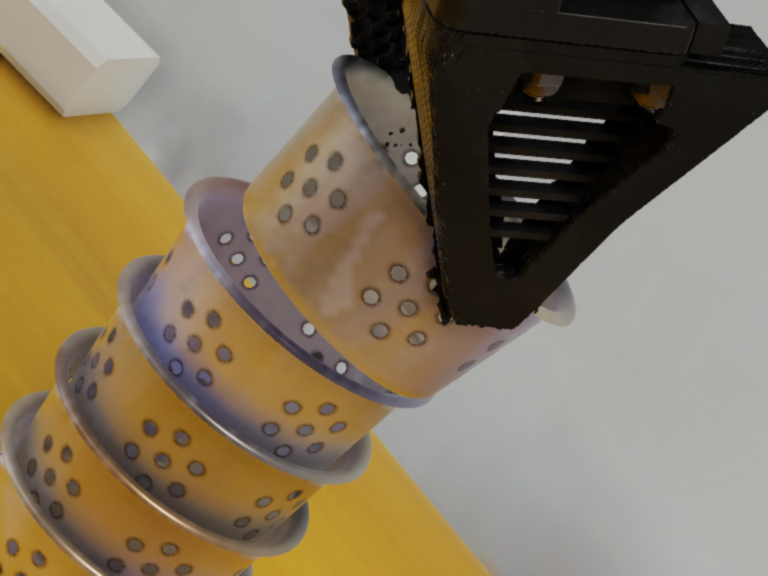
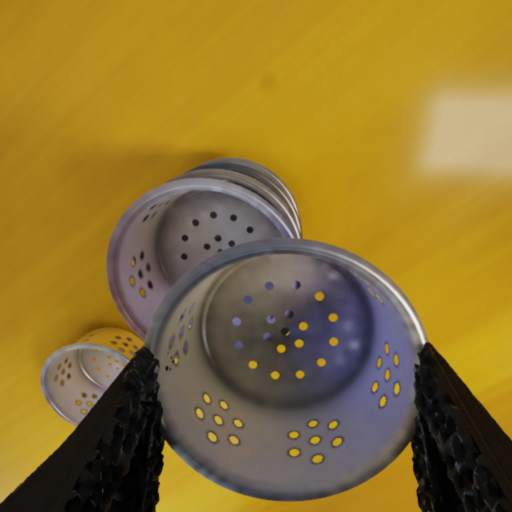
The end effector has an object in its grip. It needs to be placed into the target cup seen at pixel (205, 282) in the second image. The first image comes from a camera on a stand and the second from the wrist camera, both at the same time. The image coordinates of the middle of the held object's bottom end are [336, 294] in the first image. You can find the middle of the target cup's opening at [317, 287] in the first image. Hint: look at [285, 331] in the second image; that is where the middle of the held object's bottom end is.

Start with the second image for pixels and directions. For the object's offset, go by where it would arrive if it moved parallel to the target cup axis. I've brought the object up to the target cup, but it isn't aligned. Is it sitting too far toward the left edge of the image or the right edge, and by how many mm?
The right edge, 31 mm
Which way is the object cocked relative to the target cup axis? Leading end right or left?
Right
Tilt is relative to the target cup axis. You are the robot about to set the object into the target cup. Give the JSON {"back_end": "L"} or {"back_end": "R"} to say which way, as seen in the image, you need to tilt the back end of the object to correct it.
{"back_end": "R"}
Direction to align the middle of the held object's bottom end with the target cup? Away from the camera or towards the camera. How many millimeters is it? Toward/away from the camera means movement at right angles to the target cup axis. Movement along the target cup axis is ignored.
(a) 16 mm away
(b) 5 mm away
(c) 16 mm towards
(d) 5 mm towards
d
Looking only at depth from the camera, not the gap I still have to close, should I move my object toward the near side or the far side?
Toward the near side.
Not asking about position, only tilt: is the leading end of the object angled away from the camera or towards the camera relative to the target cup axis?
Away
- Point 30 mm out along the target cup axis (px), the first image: [398, 193]
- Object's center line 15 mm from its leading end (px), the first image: [386, 250]
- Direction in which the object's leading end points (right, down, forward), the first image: [-0.72, 0.64, 0.27]
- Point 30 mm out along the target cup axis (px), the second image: [186, 321]
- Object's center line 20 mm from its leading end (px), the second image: [284, 356]
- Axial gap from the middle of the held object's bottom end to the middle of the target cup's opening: 14 mm
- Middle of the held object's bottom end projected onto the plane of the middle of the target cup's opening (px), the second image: [285, 312]
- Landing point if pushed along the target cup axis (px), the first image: [297, 339]
